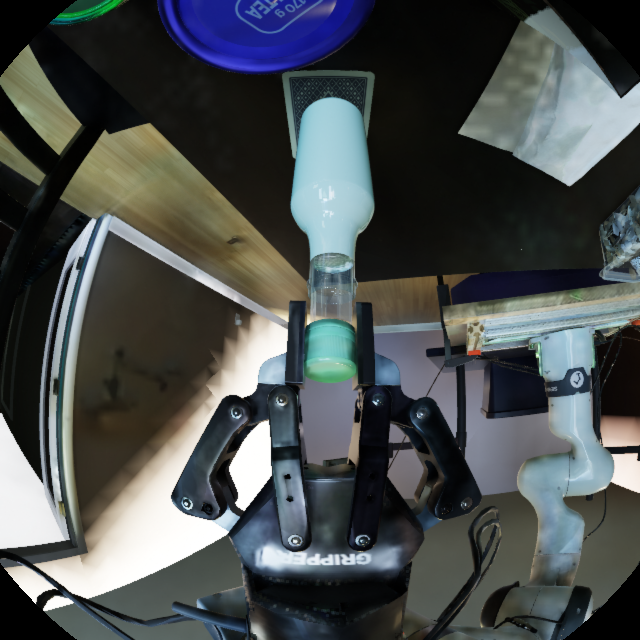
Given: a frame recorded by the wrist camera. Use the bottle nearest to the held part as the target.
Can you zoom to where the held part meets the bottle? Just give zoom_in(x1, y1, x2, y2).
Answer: zoom_in(280, 300, 380, 400)
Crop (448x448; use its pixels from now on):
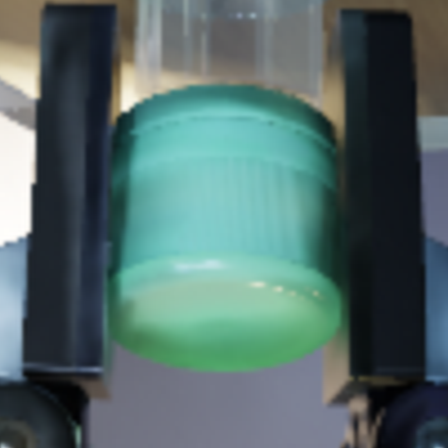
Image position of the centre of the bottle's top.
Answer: [231, 103]
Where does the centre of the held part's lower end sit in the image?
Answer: [223, 152]
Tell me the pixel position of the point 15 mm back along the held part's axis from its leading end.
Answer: [221, 278]
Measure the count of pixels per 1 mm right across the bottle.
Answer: 9.5
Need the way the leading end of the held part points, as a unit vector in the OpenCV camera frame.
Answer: [0.03, -0.81, 0.58]
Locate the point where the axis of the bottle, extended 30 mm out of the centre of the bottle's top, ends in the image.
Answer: [226, 391]
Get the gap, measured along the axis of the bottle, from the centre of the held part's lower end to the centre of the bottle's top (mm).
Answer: 5 mm
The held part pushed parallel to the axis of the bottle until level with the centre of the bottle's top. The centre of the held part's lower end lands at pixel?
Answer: [224, 109]
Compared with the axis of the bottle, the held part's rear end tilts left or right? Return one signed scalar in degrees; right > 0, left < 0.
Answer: 0
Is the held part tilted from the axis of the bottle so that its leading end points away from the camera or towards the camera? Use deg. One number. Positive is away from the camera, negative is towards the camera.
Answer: +20
